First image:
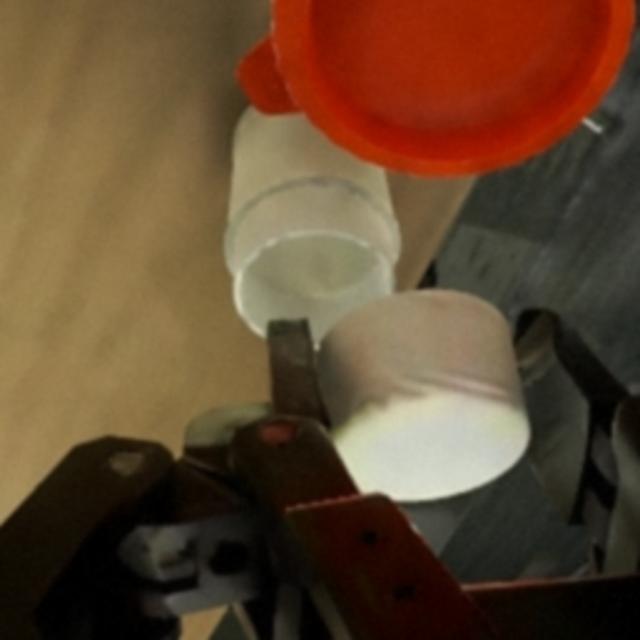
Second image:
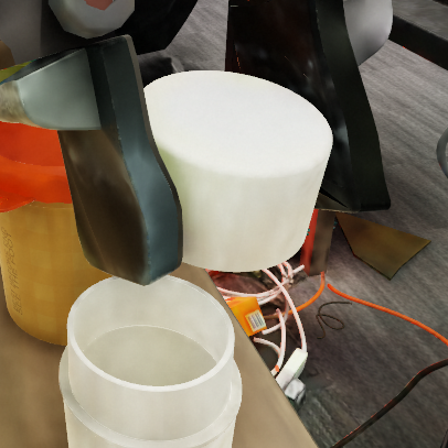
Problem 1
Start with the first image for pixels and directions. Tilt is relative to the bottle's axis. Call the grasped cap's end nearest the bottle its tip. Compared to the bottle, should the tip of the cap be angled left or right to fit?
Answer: Right.
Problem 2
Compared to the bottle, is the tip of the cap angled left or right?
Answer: Left.
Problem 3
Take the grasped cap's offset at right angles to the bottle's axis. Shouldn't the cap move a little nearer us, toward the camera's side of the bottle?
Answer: No
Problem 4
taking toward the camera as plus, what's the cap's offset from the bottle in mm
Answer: +1.5 mm
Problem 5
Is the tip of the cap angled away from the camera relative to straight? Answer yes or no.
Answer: no
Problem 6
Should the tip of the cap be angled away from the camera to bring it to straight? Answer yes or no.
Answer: yes
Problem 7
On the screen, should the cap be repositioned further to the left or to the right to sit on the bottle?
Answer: It should be repositioned further to the left.
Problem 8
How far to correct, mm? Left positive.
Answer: 16.2 mm
